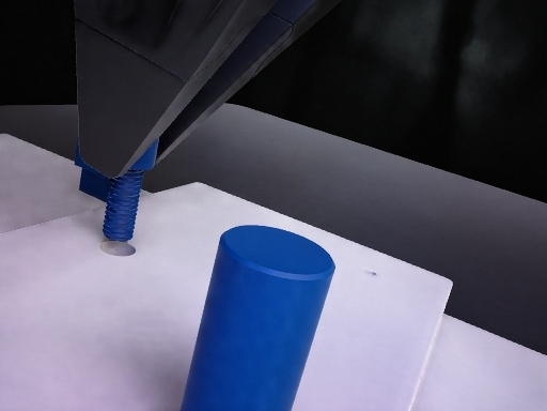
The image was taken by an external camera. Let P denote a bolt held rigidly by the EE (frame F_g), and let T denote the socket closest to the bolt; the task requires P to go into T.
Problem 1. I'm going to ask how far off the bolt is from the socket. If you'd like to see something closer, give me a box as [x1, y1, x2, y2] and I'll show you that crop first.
[50, 150, 170, 270]
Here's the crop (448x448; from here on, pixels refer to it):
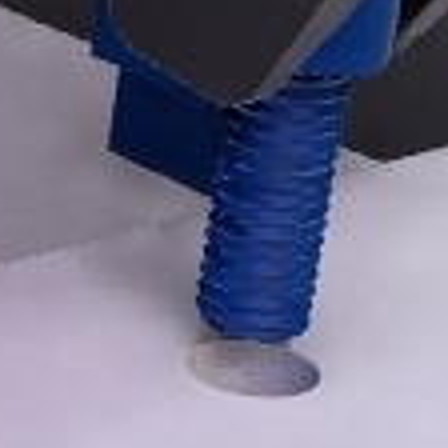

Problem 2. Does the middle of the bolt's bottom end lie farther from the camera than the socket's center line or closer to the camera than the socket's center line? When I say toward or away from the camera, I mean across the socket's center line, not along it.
Farther

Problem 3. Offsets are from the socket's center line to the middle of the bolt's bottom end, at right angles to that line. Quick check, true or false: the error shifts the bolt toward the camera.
False

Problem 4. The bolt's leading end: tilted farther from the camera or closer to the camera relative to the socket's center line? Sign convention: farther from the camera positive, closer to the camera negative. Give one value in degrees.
0.5

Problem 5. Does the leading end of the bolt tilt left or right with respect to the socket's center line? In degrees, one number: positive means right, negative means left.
0.3
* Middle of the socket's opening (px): [254, 367]
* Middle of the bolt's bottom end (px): [252, 316]
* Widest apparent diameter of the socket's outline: 131 px
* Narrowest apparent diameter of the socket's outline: 53 px
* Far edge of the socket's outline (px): [258, 341]
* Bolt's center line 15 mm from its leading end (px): [283, 121]
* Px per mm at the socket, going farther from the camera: 6.0
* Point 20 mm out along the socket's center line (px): [299, 102]
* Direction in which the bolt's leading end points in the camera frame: [-0.24, 0.92, 0.31]
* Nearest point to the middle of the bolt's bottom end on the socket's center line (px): [260, 333]
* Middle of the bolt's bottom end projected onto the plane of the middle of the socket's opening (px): [246, 349]
